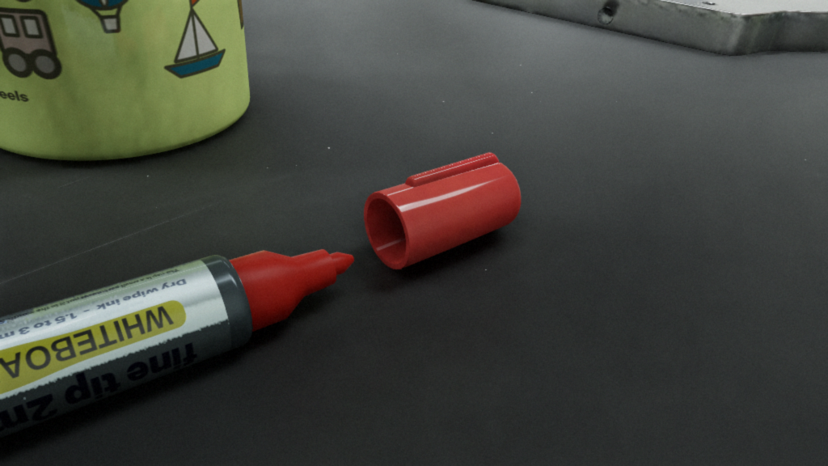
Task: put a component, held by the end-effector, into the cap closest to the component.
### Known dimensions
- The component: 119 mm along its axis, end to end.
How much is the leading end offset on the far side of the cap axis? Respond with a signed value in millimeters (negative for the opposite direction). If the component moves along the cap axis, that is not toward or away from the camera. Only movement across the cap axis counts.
-0.3

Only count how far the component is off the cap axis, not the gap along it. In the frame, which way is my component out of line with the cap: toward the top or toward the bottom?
bottom

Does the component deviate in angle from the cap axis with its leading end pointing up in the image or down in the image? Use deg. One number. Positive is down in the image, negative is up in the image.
1
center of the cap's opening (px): (385, 231)
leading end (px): (353, 258)
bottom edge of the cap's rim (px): (397, 263)
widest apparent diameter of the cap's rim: 68 px
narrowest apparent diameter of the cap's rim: 33 px
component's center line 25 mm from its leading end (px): (240, 295)
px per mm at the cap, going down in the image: 4.5
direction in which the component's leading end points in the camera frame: [0.80, -0.27, 0.53]
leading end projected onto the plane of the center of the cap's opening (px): (390, 244)
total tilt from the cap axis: 1°
